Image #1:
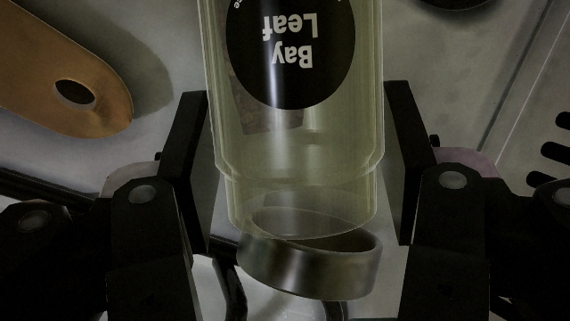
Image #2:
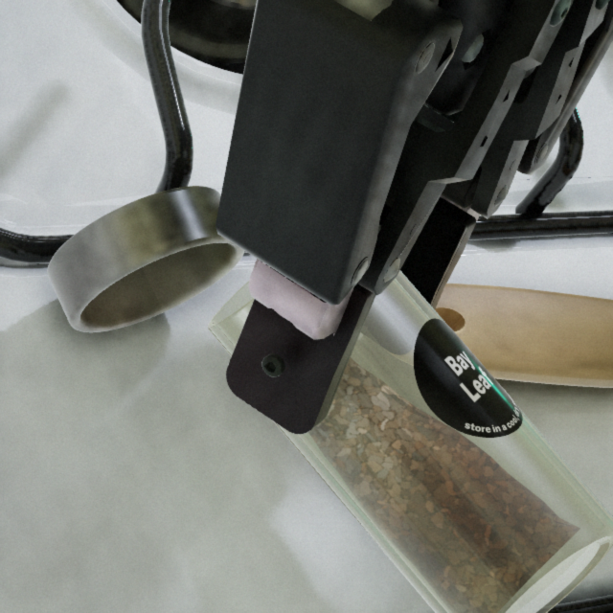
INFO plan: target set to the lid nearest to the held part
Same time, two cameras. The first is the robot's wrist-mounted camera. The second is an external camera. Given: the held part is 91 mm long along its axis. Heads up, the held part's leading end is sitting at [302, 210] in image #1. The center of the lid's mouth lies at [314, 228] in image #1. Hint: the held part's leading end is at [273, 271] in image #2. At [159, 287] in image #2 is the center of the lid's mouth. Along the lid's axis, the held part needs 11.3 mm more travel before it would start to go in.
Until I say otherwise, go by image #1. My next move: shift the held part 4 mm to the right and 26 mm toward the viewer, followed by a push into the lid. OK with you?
Not yet. That move goes the wrong way. Tilt the held part's tail end 15° to the right and 8° away from the viewer, pivoting on its leading end. Shift the held part 4 mm to the right and 26 mm away from the viewer. Then guide it straight in.
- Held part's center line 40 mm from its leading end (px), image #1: [292, 53]
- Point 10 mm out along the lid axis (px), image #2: [178, 325]
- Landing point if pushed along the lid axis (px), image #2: [250, 227]
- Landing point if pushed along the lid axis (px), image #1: [293, 251]
